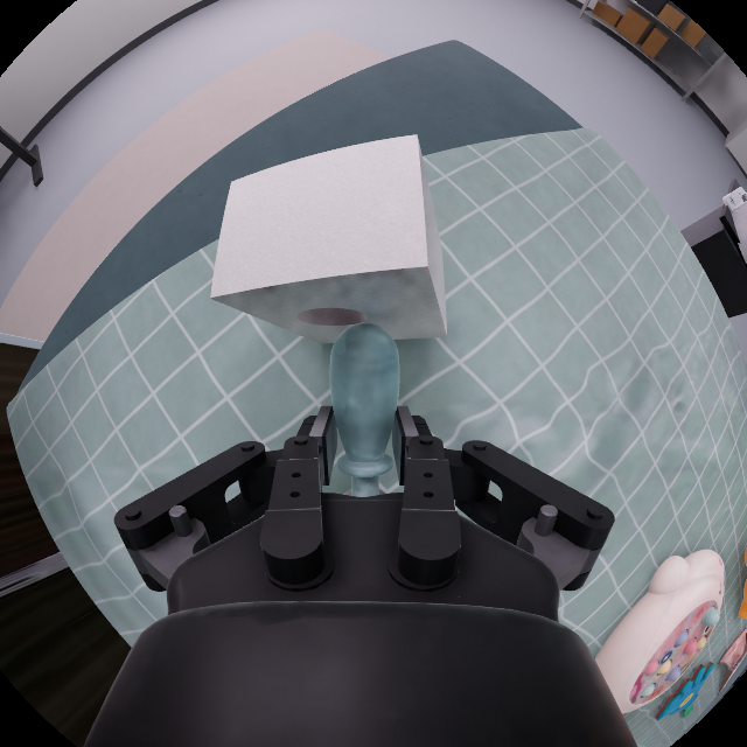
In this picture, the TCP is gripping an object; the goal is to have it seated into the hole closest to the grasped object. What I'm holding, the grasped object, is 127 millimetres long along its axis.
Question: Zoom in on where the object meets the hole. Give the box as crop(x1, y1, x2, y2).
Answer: crop(190, 300, 530, 640)
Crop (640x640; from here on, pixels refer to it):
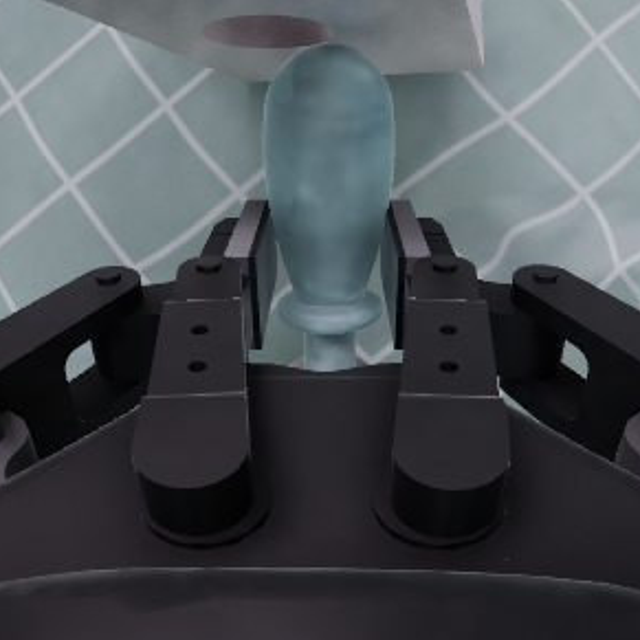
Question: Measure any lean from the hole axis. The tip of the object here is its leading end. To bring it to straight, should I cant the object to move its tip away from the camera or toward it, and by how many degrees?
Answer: Tip away from the camera, 9°
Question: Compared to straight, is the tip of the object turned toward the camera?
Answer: Yes
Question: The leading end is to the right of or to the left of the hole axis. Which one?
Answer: right
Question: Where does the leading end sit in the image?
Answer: [328, 42]
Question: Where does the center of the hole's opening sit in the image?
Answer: [267, 33]
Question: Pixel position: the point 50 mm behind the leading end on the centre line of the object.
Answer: [329, 248]
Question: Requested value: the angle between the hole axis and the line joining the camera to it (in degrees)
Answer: 75°
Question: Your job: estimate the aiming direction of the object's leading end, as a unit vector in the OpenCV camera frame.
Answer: [0.00, -1.00, -0.06]
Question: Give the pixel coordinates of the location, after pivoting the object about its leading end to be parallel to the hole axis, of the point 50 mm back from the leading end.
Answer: [328, 253]
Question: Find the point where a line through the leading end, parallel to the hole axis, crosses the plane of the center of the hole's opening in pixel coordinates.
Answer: [329, 33]
